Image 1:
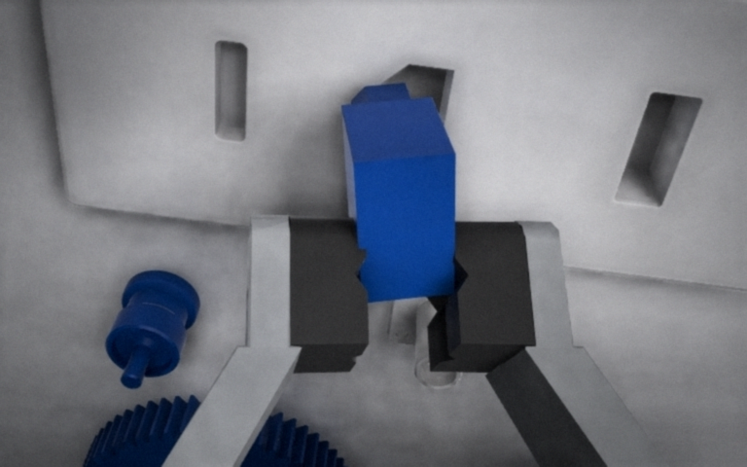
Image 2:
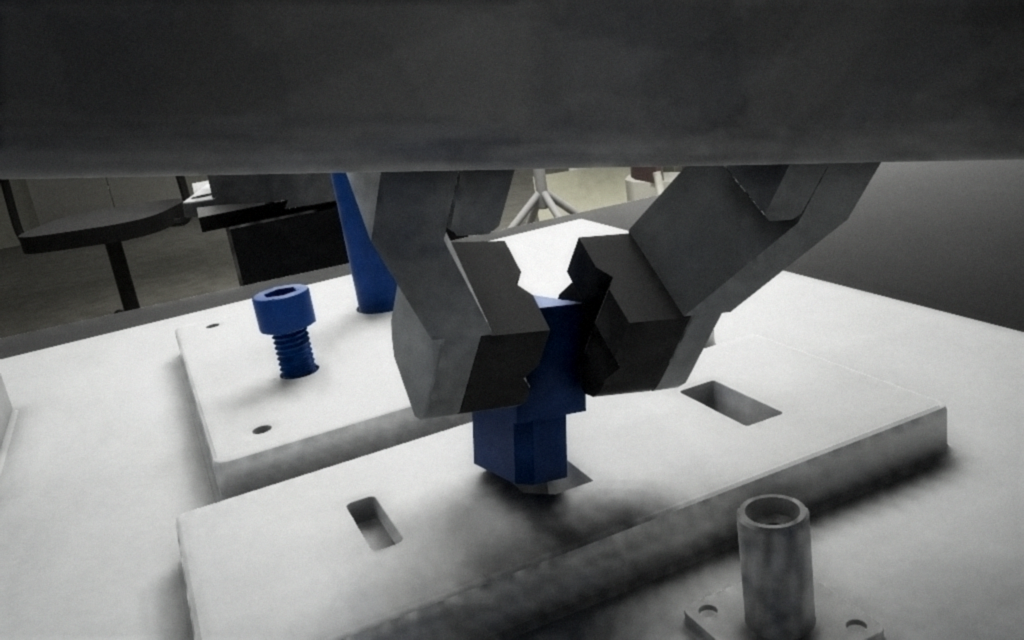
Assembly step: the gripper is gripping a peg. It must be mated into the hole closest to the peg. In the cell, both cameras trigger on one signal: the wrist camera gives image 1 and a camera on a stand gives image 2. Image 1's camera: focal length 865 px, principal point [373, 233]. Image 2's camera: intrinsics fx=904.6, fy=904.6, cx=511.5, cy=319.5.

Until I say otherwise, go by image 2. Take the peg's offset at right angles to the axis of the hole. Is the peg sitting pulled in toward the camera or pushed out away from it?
Pulled in toward the camera, 3.2 mm.

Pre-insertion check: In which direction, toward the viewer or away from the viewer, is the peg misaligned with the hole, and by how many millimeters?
Toward the viewer, 3.2 mm

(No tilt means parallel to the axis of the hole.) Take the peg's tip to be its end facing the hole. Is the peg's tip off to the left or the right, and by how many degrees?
The left, 7°

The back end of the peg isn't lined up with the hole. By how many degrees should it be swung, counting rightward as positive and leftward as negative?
-7°

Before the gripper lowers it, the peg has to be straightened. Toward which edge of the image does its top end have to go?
Left

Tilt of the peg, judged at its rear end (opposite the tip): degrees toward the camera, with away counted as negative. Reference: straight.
-9°

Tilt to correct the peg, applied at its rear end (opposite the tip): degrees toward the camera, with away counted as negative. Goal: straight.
9°

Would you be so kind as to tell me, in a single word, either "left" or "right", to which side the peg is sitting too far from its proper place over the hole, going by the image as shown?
left
